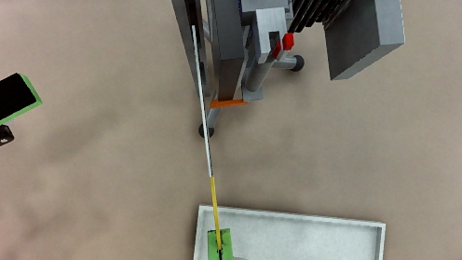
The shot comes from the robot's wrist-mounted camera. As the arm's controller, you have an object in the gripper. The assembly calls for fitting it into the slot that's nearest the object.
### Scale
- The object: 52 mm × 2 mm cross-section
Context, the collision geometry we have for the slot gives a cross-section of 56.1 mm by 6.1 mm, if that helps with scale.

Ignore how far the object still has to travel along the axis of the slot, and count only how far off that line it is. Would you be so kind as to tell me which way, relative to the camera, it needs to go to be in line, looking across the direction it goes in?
Toward the camera

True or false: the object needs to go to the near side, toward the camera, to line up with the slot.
True
